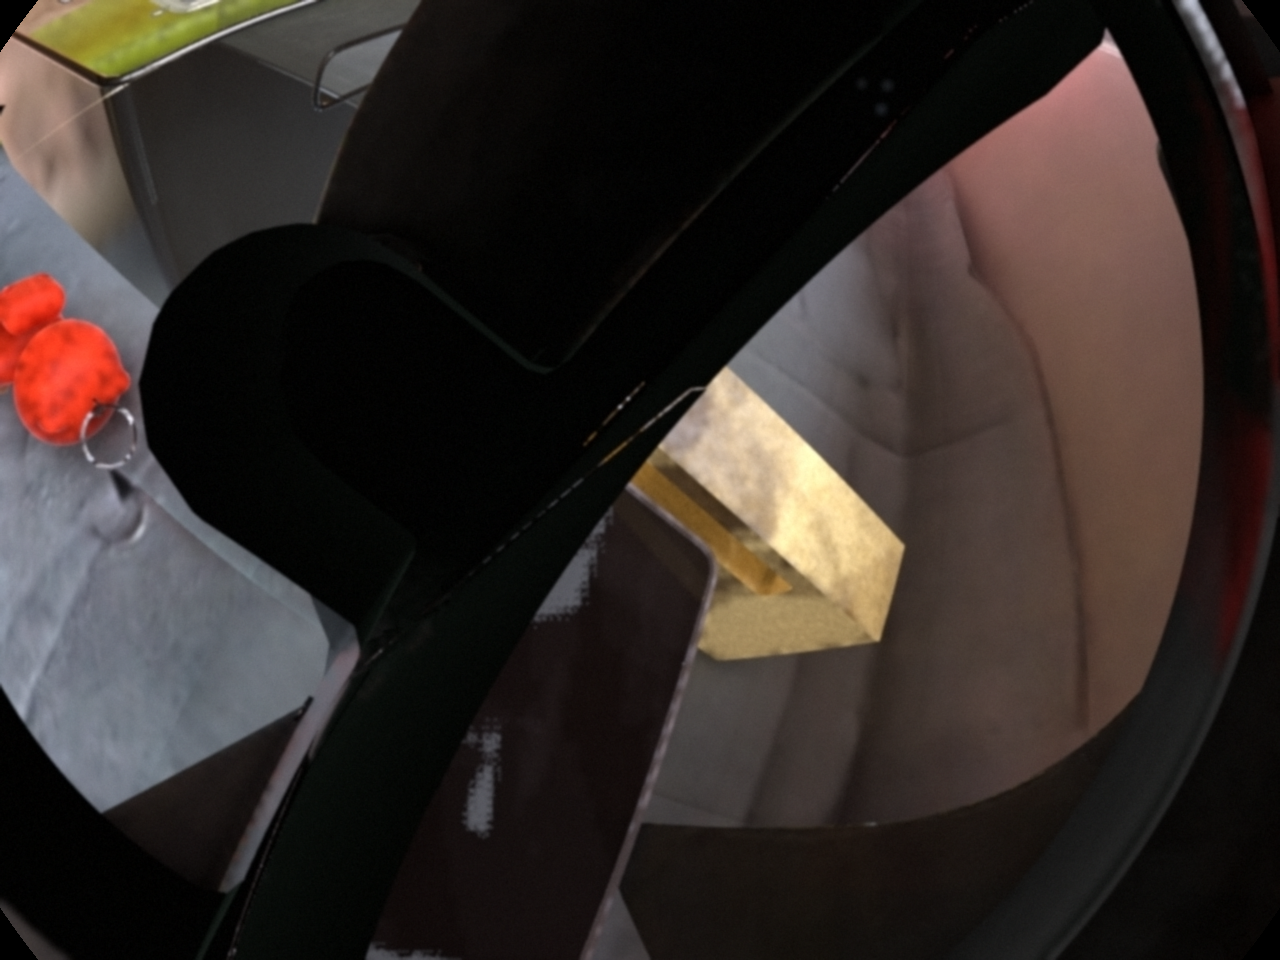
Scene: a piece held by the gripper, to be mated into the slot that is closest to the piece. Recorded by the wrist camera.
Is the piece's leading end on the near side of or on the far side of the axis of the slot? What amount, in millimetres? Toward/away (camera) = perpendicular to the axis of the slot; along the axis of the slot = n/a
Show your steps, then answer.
Leading end at (623, 490), slot at (686, 516)
Gap along the axis ≈ 4.3 mm
Pushed straight in, it lands at (631, 478)
Its miss has a component of 2.3 px to the near side
Scale that way ≈ 2.03 px/mm
Offset = 2.3 / 2.03 = 1.1 mm
Answer: near side, 1.1 mm
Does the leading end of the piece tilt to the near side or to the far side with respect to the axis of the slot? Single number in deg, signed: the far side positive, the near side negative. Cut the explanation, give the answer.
6
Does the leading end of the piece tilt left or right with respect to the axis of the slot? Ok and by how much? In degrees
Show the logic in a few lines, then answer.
Leading end at (623, 490)
50 mm back along its center line: (545, 663)
If it were straight, that would be at (511, 651)
The difference has a component of 35.8 px right
At about 4.68 px/mm, that's 35.8 / 4.68 = 7.6 mm
Its tail end leans asin(7.6 / 50) = 9° that way, so its leading end points left
Answer: left, 9°
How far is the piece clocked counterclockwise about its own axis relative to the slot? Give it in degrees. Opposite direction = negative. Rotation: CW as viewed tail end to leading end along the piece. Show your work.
Across its leading end, its midline runs from (530, 416) to (704, 554)
Matched to the slot, that would run from (525, 423) to (712, 550)
So it's rolled about 6° clockwise
Answer: -6
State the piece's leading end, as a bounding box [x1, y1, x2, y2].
[529, 410, 712, 555]
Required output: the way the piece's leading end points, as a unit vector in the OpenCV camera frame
[0.31, -0.71, 0.63]
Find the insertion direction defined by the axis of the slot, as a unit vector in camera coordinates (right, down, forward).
[0.47, -0.70, 0.54]
